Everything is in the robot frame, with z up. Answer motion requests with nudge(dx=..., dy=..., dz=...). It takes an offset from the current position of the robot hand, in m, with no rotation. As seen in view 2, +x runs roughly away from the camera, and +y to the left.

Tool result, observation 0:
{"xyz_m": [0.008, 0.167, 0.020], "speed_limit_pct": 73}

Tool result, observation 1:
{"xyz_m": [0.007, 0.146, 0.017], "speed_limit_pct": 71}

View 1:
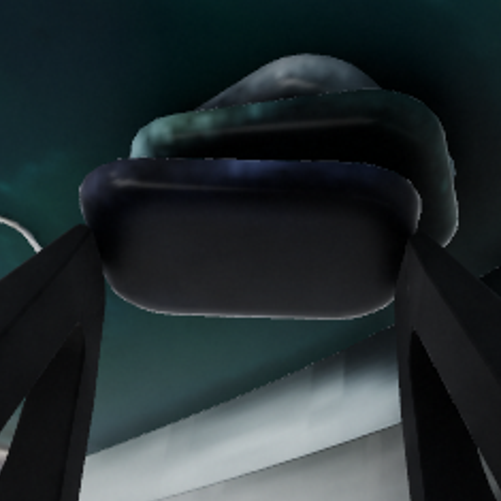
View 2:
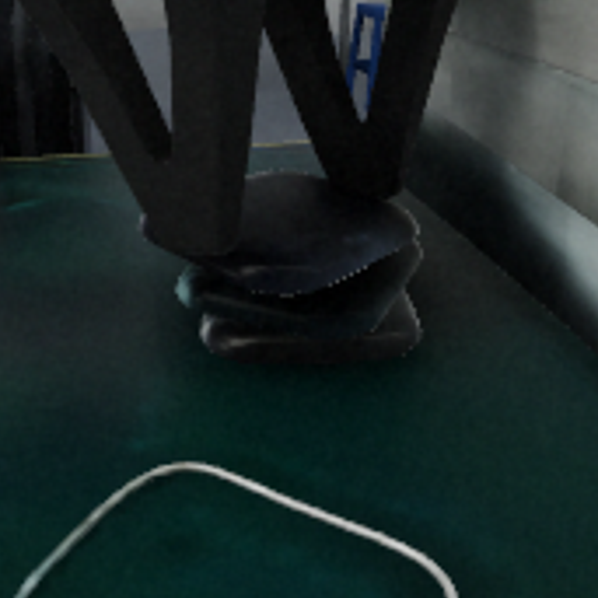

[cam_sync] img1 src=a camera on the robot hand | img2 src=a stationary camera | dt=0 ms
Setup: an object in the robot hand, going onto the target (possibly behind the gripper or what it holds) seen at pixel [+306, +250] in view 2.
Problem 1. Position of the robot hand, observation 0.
[0.008, 0.167, 0.020]
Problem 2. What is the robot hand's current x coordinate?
0.007 m
